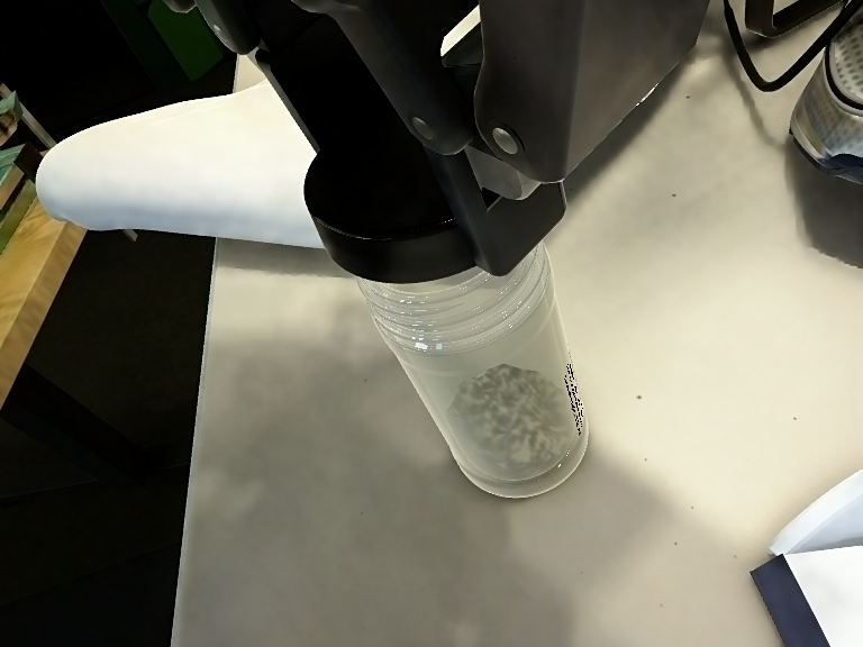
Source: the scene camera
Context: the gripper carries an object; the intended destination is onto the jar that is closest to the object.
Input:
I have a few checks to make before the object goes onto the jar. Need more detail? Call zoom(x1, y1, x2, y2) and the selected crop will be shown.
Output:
zoom(280, 60, 610, 390)
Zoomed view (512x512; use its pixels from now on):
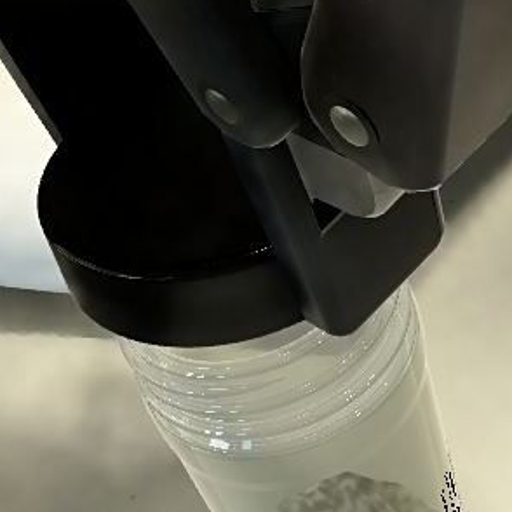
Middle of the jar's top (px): (245, 267)
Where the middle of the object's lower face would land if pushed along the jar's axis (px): (243, 267)
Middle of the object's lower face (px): (226, 225)
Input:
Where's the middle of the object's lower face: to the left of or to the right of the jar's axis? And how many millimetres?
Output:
0.2 mm left
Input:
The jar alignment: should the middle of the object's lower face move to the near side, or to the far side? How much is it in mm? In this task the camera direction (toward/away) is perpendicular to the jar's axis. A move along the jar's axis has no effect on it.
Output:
0.2 mm to the near side
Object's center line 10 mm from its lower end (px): (211, 170)
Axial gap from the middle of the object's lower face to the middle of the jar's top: 8.5 mm
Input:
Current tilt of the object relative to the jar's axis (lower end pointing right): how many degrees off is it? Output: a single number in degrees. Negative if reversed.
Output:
-5
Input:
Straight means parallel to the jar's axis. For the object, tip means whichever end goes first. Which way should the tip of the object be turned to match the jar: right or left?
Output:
Right
